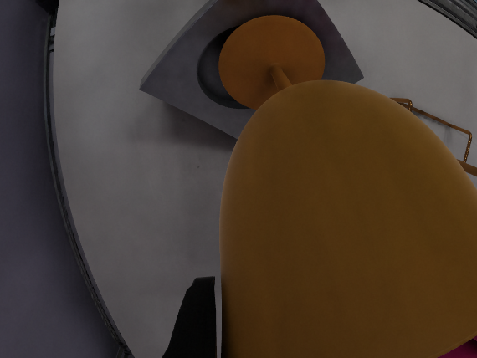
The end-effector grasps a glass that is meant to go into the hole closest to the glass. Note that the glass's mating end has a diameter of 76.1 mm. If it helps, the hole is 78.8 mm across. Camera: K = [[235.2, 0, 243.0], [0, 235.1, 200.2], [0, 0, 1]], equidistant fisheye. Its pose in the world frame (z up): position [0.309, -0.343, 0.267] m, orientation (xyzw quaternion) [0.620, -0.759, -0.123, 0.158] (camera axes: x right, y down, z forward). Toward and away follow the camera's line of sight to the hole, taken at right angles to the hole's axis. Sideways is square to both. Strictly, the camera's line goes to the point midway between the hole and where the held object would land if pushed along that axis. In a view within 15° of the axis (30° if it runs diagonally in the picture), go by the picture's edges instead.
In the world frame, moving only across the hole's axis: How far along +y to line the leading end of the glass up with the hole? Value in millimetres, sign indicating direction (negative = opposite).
+15.1

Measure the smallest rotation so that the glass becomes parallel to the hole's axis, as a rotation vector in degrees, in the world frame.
[3, -11, 3]

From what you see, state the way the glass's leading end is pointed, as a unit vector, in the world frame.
[0.51, -0.07, -0.86]

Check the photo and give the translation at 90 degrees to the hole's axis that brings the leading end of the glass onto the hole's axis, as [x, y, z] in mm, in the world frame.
[-6.0, 15.1, -5.5]

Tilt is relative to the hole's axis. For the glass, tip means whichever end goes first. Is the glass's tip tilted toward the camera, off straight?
No.

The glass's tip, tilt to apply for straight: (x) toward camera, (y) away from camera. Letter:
x

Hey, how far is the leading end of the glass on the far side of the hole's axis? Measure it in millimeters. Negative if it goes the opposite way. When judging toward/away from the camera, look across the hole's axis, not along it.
-2.9

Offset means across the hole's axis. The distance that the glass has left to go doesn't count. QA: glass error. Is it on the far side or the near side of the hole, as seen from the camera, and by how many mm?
Near side, 2.9 mm

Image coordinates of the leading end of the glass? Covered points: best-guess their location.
[273, 66]

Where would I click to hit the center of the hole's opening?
[250, 70]

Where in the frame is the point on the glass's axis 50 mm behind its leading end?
[291, 99]

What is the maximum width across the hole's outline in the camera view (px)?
105 px

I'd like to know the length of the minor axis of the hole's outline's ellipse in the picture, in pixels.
83 px

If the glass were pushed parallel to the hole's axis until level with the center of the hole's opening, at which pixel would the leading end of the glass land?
[269, 59]

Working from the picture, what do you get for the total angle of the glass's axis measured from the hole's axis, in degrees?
11°
